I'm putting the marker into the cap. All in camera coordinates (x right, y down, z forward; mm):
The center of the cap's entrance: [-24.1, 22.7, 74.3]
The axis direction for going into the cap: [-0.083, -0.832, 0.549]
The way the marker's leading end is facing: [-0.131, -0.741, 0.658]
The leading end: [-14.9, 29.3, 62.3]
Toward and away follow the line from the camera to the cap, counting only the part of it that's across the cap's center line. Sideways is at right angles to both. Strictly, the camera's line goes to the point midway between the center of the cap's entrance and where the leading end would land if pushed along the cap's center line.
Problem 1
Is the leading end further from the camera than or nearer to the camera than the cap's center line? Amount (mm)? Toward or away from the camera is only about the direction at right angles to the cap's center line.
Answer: 8 mm nearer
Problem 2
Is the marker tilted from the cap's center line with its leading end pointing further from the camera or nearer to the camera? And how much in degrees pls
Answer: 9° further
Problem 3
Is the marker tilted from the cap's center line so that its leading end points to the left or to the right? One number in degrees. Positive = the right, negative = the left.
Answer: -1
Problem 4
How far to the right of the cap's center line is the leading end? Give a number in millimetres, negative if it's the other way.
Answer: 6
